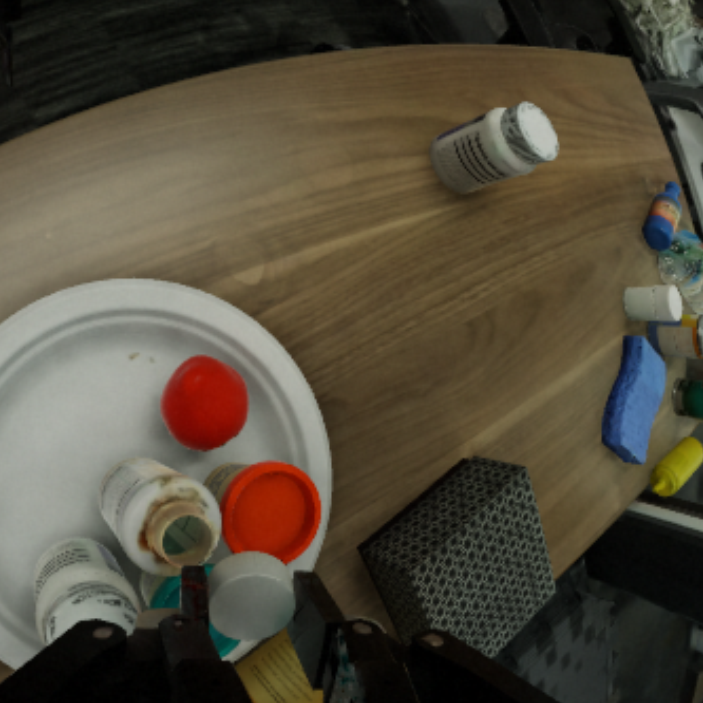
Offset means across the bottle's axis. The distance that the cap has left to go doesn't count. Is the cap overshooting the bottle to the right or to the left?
right
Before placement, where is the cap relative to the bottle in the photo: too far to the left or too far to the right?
It's too far to the right.
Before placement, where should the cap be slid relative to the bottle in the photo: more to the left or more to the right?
It should be slid more to the left.
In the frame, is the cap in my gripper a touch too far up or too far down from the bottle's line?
down
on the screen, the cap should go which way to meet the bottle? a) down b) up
b
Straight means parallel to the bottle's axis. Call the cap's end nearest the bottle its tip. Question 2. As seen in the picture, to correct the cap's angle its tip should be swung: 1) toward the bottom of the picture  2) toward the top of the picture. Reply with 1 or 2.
1
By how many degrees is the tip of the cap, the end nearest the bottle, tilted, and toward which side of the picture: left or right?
15° to the right
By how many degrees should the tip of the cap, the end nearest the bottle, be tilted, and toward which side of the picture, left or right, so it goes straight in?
15° to the left
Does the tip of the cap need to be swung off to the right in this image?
No.
